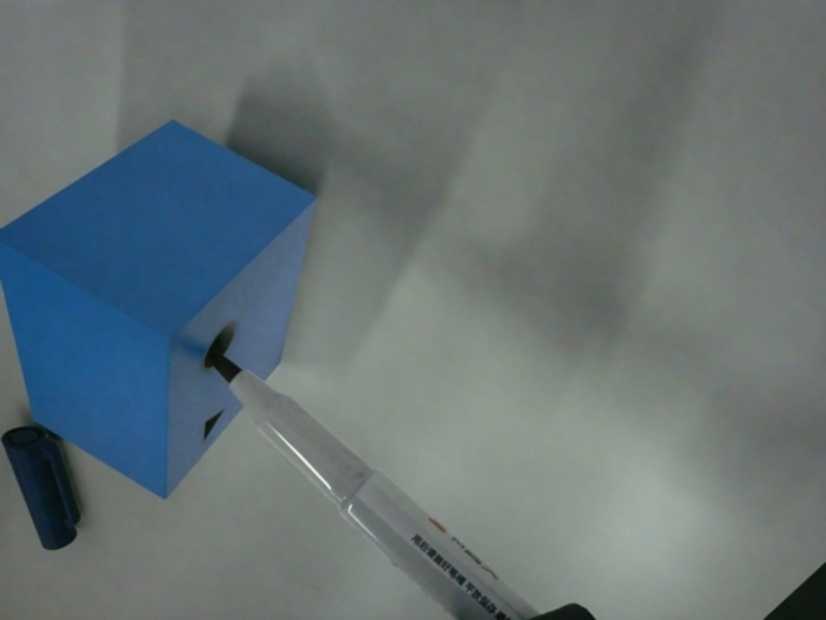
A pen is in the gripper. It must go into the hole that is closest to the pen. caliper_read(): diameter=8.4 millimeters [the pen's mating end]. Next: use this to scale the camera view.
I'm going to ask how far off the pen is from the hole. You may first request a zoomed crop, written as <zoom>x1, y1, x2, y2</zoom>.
<zoom>150, 250, 360, 460</zoom>
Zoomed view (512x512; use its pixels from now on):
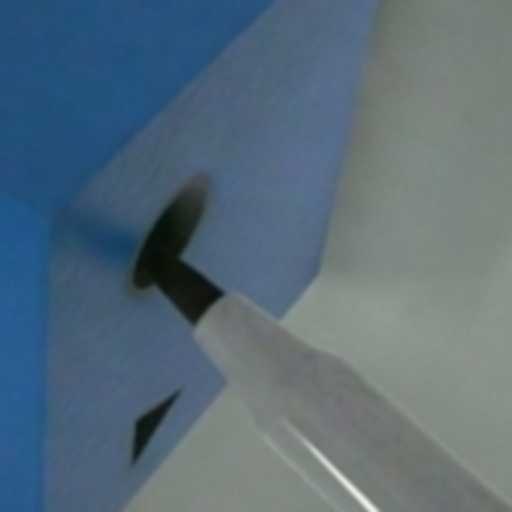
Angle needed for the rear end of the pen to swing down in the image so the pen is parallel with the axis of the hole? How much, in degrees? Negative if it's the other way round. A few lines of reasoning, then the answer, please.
Leading end at (147, 252)
20 mm back along its center line: (345, 435)
If it were straight, that would be at (379, 387)
The difference has a component of 58.9 px down in the image
At about 14.22 px/mm, that's 58.9 / 14.22 = 4.1 mm
Its rear end leans asin(4.1 / 20) = 12° that way, so its leading end points up in the image
Final answer: -12
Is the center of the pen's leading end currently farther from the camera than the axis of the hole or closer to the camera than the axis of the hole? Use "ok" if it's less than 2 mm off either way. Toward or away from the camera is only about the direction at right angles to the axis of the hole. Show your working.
Leading end at (147, 252), hole at (170, 237)
Gap along the axis ≈ 0.2 mm
Pushed straight in, it lands at (145, 251)
Its miss has a component of 12.9 px closer to the camera
Scale that way ≈ 4.32 px/mm
Offset = 12.9 / 4.32 = 3.0 mm
Final answer: Closer
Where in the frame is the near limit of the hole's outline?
(153, 226)
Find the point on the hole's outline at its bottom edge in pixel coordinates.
(137, 289)
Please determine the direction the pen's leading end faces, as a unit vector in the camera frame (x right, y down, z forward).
[-0.75, -0.64, 0.14]
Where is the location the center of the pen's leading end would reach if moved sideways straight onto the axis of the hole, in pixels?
(171, 238)
